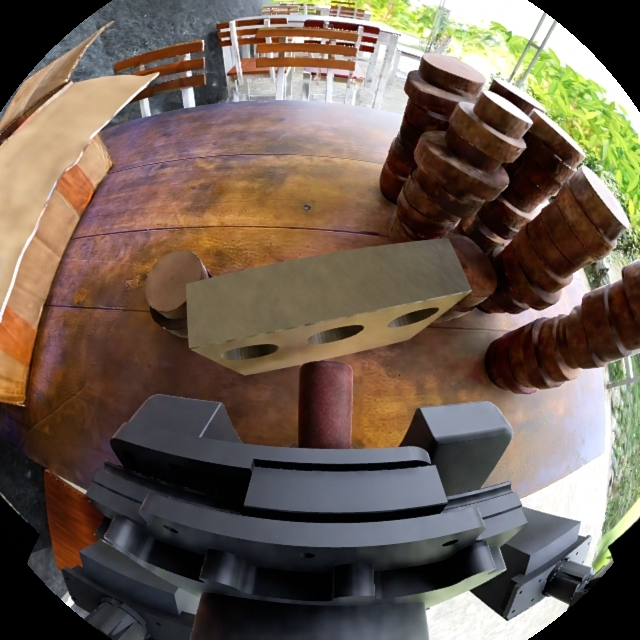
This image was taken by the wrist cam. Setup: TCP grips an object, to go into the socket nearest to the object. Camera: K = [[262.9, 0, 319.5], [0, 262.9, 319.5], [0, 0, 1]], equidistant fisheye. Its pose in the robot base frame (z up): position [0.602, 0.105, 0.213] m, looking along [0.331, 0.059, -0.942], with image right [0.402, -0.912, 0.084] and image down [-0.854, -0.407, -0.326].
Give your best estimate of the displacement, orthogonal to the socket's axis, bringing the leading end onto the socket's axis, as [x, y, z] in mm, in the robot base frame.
[4.8, -6.5, 8.9]

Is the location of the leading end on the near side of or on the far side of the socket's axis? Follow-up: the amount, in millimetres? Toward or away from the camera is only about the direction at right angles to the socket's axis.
Unclear from this view: probably between 2.0 mm to the near side and 10.0 mm to the far side. A closer look or another angle would help.

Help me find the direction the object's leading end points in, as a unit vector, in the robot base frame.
[0.92, 0.38, 0.02]

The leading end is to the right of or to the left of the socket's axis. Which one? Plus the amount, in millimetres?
9.5 mm left

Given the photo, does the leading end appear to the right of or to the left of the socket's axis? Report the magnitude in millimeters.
9.5 mm left

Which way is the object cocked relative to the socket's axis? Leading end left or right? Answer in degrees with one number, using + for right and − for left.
+14

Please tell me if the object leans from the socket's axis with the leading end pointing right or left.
right

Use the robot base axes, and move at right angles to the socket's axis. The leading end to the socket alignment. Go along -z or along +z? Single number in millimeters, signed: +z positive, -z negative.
+8.9

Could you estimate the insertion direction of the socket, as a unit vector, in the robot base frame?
[0.80, 0.59, 0.00]
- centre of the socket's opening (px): (335, 335)
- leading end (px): (325, 363)
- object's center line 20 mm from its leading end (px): (325, 396)
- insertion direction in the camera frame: [-0.22, -0.93, 0.30]
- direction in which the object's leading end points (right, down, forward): [0.02, -0.95, 0.31]

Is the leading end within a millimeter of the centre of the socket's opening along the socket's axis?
no
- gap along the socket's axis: 13.9 mm
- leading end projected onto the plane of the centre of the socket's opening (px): (320, 341)
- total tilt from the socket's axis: 14 degrees
